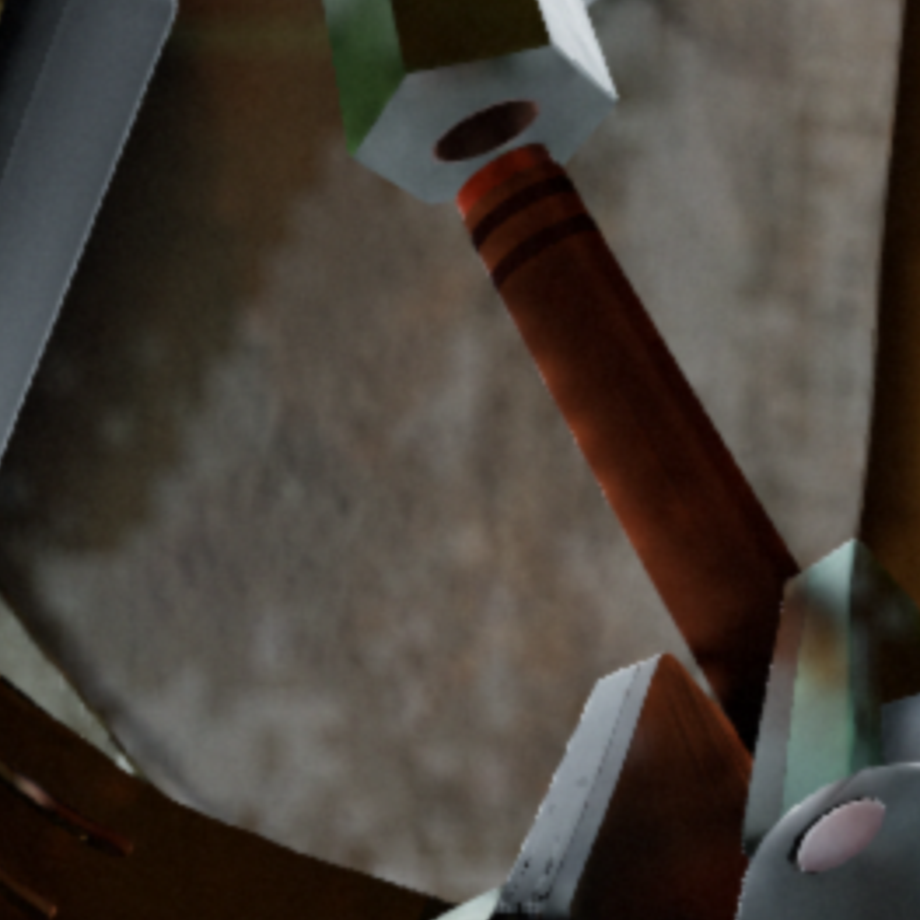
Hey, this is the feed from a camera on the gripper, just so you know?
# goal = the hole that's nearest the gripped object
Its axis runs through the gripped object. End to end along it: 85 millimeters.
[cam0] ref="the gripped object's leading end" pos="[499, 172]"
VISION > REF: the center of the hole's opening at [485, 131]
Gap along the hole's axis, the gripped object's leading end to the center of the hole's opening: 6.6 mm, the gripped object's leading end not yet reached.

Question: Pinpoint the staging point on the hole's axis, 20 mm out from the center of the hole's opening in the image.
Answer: [527, 289]
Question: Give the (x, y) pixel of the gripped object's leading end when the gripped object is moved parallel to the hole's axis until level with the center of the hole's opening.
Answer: [486, 122]
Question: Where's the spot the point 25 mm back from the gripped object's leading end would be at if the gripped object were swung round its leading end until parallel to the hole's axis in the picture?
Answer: [557, 385]
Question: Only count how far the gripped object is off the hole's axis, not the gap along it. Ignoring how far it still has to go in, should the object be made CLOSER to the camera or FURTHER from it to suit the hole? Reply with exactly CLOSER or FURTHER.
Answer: FURTHER
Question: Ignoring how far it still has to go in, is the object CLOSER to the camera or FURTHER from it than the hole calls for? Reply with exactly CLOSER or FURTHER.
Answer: CLOSER
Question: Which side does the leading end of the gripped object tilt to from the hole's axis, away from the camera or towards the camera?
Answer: towards
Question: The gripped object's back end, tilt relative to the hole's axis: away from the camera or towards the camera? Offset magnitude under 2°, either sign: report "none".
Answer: away
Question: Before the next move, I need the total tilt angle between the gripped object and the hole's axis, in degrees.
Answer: 12
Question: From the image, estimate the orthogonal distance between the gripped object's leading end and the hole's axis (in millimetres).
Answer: 1.7
